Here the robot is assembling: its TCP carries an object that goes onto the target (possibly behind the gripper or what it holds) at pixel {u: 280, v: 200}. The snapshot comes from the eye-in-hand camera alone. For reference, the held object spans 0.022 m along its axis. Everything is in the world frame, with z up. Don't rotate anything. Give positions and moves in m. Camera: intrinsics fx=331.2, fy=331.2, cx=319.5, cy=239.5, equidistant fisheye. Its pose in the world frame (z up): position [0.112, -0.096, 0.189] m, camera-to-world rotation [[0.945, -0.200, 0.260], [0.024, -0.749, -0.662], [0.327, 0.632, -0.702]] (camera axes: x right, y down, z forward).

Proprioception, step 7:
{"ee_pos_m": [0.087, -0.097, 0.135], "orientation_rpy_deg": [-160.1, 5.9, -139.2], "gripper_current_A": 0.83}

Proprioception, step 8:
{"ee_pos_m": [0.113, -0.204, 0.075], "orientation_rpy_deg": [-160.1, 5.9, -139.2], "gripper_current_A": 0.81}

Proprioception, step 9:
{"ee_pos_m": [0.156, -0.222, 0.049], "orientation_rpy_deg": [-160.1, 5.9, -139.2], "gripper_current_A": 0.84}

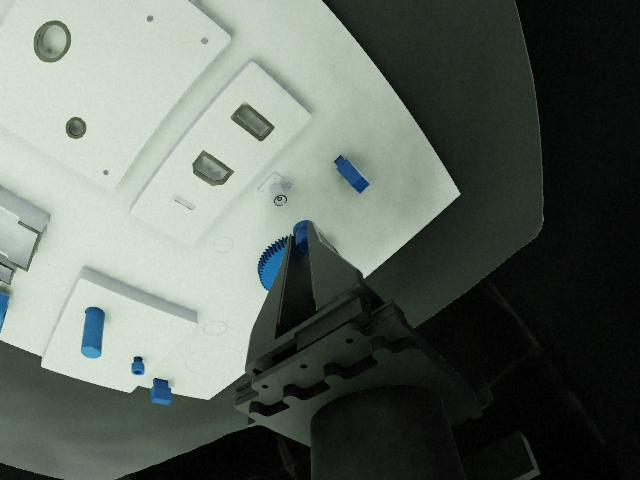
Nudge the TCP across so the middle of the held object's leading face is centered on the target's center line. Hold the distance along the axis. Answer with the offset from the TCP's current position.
[-0.010, 0.010, 0.000]

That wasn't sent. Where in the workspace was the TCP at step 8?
[0.113, -0.204, 0.075]

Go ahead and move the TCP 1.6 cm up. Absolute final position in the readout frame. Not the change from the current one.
[0.156, -0.222, 0.065]

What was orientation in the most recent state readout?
[-160.1, 5.9, -139.2]
